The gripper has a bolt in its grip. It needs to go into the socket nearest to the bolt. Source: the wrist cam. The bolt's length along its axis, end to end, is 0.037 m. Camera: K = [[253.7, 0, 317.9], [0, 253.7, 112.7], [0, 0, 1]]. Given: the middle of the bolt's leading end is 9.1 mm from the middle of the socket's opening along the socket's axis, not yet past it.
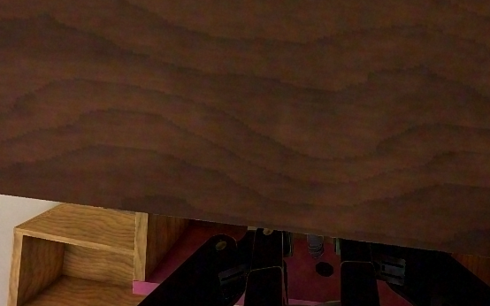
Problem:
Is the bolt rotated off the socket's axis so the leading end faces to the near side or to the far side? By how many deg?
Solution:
far side, 3°
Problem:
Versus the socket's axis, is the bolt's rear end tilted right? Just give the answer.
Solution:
no
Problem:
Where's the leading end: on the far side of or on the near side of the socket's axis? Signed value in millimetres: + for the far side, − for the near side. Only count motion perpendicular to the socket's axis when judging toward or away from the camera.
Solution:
-3.2
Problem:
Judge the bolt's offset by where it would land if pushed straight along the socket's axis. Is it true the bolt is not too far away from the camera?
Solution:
Yes
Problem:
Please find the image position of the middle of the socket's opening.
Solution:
(324, 268)
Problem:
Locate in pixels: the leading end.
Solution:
(316, 256)
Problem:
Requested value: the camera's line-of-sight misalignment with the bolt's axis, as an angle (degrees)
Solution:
50°
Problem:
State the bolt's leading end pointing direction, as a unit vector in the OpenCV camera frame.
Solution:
[0.06, 0.98, 0.18]
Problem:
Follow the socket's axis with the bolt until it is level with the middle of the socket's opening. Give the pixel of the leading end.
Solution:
(314, 269)
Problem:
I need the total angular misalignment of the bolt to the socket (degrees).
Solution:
13°
